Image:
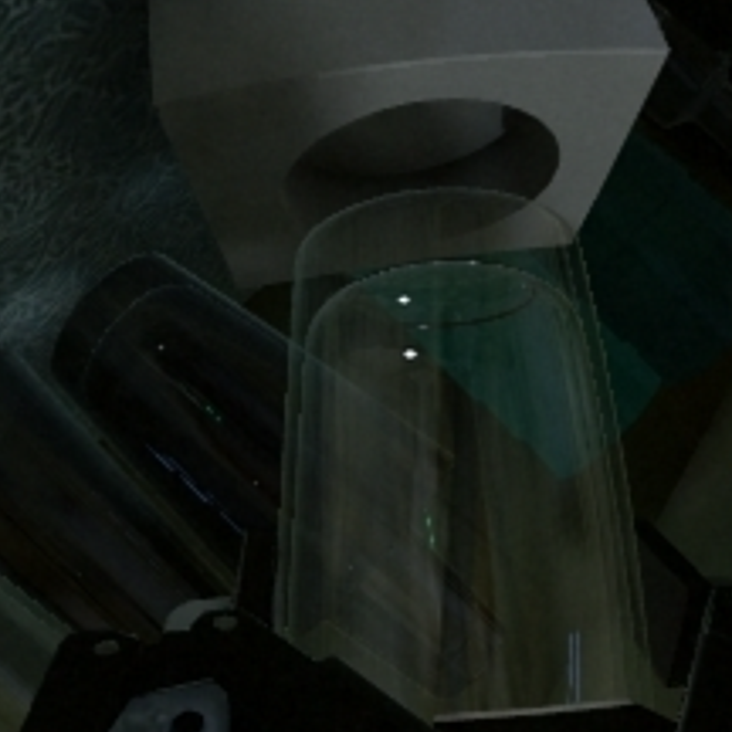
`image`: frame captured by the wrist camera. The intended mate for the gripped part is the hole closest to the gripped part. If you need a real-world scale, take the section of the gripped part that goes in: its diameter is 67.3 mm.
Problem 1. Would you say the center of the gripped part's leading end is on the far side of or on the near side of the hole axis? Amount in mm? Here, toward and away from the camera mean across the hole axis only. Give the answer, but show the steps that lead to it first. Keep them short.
Leading end at [436, 245], hole at [423, 183]
Gap along the axis ≈ 20.1 mm
Pushed straight in, it lands at [419, 171]
Its miss has a component of 11.9 px to the near side
Scale that way ≈ 2.08 px/mm
Offset = 11.9 / 2.08 = 5.7 mm
=> Near side, 5.7 mm
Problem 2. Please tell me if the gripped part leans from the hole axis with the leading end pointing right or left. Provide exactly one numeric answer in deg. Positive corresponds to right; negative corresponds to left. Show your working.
Leading end at [436, 245]
50 mm back along its center line: [452, 465]
If it were straight, that would be at [479, 461]
The difference has a component of 27.3 px left
At about 4.74 px/mm, that's 27.3 / 4.74 = 5.8 mm
Its back end leans asin(5.8 / 50) = 7° that way, so its leading end points right
=> 7
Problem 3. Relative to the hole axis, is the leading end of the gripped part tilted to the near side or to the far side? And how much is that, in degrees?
Near side, 1 degree
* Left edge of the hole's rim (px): [287, 214]
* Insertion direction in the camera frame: [-0.14, -0.98, 0.11]
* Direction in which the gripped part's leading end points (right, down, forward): [-0.04, -1.00, 0.07]
